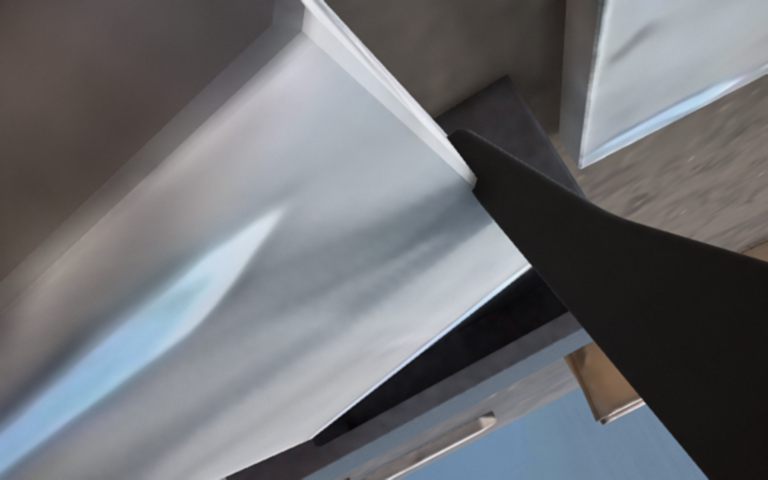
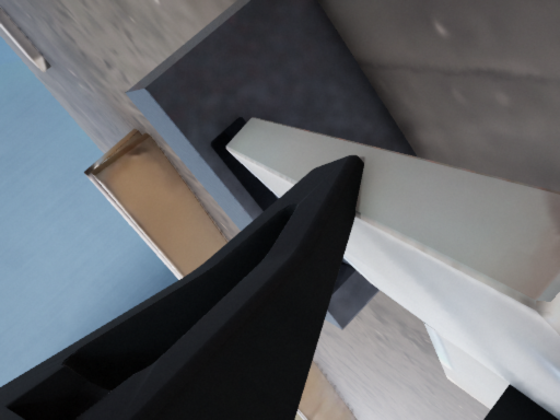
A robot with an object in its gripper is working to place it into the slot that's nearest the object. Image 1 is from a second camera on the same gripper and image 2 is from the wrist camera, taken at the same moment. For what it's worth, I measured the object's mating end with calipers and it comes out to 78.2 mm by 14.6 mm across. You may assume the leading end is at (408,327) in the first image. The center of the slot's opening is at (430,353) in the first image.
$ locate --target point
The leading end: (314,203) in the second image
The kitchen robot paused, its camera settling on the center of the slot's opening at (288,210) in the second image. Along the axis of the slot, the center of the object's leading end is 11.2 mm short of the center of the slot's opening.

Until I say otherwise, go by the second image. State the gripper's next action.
Swing the object's tail end 6° up in the image and 7° away from the camera, pivoting on its leading end. Roll it 8° clockwise, as seen from its tail end. Move the object 5 mm down in the image and 4 mm towards the camera. Then guide it straight in.
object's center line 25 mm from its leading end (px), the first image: (379,330)
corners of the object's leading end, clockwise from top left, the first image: (279,393), (511,207), (549,254), (310,440)
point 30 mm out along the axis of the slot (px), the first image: (395,341)
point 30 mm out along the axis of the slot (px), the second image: (328,222)
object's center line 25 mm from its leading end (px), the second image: (340,218)
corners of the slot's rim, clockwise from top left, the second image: (209,143), (240,115), (357,268), (331,295)
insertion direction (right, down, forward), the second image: [-0.42, -0.13, 0.90]
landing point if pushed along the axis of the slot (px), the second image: (300,200)
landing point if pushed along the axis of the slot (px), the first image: (420,332)

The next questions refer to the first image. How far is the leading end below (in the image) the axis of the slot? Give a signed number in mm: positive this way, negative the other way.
-4

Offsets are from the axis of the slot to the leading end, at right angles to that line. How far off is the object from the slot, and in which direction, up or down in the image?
4 mm up

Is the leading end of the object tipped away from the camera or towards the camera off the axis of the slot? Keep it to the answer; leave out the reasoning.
away

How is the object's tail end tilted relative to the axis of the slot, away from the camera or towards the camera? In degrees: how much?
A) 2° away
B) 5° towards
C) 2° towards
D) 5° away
B

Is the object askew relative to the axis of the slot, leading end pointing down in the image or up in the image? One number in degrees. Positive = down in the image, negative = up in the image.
-7
